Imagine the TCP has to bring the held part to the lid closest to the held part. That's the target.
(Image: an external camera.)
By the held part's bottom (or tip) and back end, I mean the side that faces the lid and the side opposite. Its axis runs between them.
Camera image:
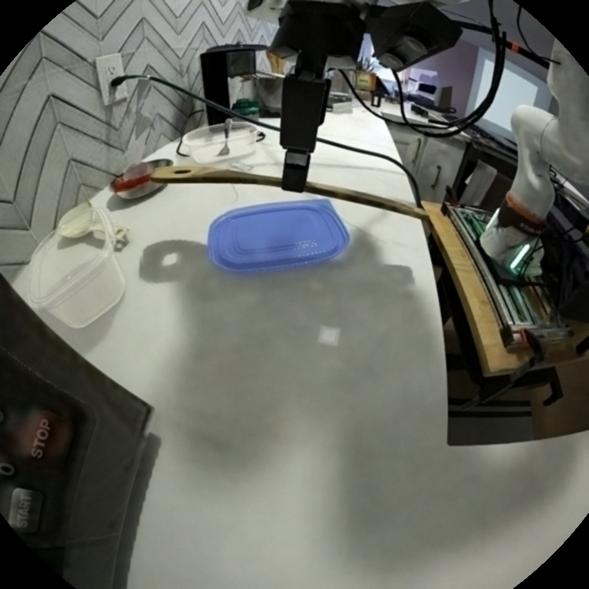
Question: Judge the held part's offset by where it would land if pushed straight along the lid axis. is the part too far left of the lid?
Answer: no
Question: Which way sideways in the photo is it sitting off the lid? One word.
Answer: right
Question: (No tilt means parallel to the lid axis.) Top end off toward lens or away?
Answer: away
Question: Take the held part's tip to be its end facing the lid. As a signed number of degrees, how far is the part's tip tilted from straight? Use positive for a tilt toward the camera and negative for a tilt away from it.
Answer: +12°
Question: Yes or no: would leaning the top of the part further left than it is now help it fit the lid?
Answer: yes
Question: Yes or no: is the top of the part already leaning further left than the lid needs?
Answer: no
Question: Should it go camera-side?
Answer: No.
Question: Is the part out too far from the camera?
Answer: No
